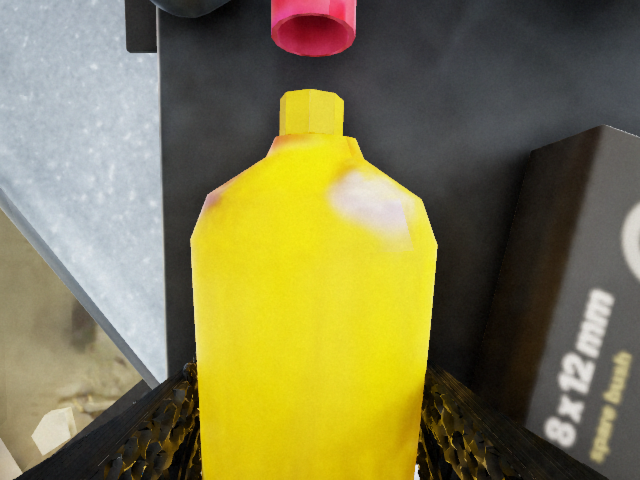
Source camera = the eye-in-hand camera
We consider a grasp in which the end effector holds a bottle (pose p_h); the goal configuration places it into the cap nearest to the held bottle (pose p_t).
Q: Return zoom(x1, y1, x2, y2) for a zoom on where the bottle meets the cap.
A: zoom(110, 0, 480, 370)
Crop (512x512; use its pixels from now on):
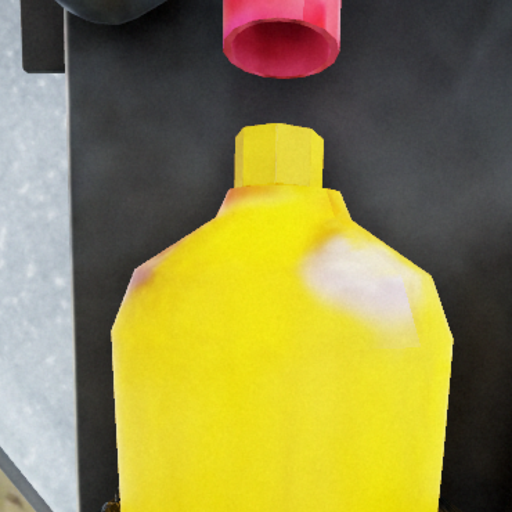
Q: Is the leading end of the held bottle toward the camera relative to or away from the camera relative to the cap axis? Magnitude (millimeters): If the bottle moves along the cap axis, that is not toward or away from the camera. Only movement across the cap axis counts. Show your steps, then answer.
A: Leading end at (279, 138), cap at (280, 50)
Gap along the axis ≈ 14.5 mm
Pushed straight in, it lands at (282, 49)
Its miss has a component of 2.0 px toward the camera
Scale that way ≈ 3.21 px/mm
Offset = 2.0 / 3.21 = 0.6 mm
So: 0.6 mm toward
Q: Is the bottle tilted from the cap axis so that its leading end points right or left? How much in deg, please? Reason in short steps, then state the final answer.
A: Leading end at (279, 138)
50 mm back along its center line: (272, 416)
If it were straight, that would be at (269, 416)
The difference has a component of 2.7 px right
At about 5.28 px/mm, that's 2.7 / 5.28 = 0.5 mm
Its tail end leans asin(0.5 / 50) = 1° that way, so its leading end points left
So: 1° left
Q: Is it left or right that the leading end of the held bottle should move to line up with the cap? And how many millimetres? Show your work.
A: Leading end at (279, 138), cap at (280, 50)
Gap along the axis ≈ 14.5 mm
Pushed straight in, it lands at (282, 49)
Its miss has a component of 1.5 px right
Scale that way ≈ 5.88 px/mm
Offset = 1.5 / 5.88 = 0.3 mm
So: 0.3 mm left
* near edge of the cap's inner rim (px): (281, 20)
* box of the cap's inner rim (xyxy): [231, 20, 330, 75]
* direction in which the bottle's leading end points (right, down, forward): [0.03, -0.99, -0.13]
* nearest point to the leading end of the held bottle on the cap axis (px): (277, 140)
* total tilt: 1°
